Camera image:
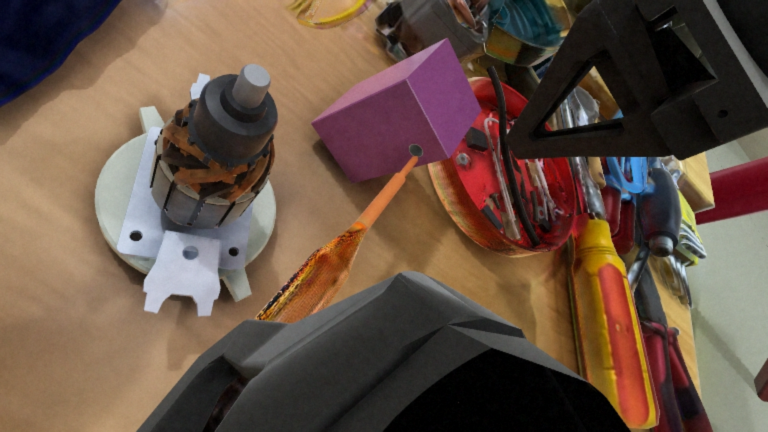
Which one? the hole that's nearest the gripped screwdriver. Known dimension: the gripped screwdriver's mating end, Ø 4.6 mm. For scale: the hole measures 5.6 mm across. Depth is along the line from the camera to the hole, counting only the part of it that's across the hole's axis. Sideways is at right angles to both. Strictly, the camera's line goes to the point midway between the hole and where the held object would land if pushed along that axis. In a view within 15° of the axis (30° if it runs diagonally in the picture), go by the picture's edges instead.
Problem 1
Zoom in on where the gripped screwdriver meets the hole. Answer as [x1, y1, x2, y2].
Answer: [360, 120, 460, 220]
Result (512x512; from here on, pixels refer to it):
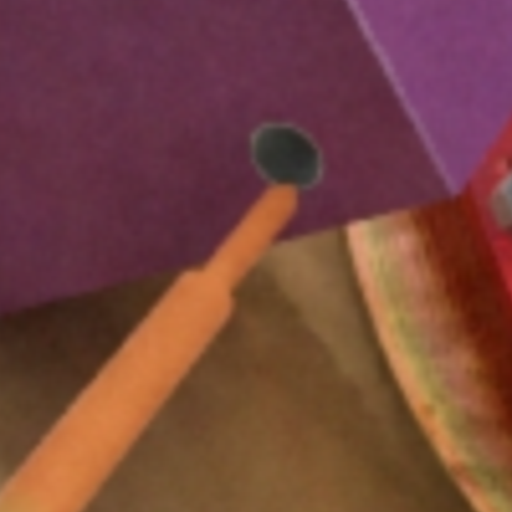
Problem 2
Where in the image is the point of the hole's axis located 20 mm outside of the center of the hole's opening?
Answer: [165, 312]
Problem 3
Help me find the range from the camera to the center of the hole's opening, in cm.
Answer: 15.5 cm
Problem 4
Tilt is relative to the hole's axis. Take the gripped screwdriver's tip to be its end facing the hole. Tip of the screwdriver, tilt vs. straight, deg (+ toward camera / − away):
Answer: -3°
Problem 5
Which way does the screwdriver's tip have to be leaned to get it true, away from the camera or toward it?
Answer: Toward
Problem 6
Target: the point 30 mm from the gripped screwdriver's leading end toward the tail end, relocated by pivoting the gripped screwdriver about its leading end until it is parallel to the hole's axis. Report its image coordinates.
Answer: [100, 438]
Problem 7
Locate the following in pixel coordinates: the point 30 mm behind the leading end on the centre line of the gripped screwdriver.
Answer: [103, 422]
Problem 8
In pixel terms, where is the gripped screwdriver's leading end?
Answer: [291, 187]
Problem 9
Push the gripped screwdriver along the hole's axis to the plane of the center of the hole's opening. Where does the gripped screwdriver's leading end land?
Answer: [304, 170]
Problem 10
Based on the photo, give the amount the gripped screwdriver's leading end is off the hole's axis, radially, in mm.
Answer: 1.7 mm
